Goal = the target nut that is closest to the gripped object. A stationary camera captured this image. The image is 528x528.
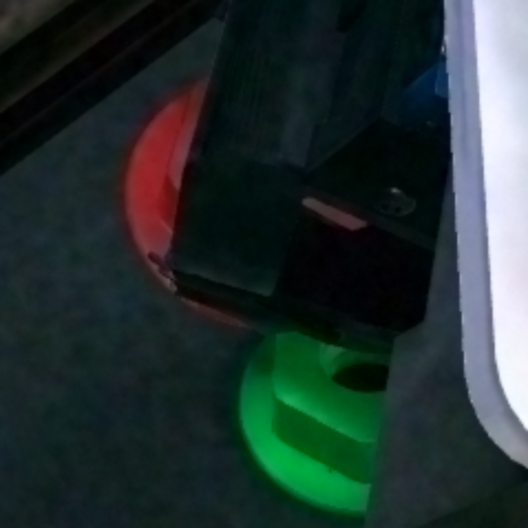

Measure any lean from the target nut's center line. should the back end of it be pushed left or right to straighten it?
left
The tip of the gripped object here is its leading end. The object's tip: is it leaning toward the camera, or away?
away
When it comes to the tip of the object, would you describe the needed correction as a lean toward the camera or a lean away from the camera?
Toward
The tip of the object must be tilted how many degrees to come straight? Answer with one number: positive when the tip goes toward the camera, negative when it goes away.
+12°
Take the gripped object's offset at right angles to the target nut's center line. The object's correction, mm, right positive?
11.7 mm
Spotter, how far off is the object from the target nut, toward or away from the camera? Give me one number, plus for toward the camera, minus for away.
-6.2 mm
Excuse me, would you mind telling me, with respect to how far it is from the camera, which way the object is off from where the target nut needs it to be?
Too far from the camera
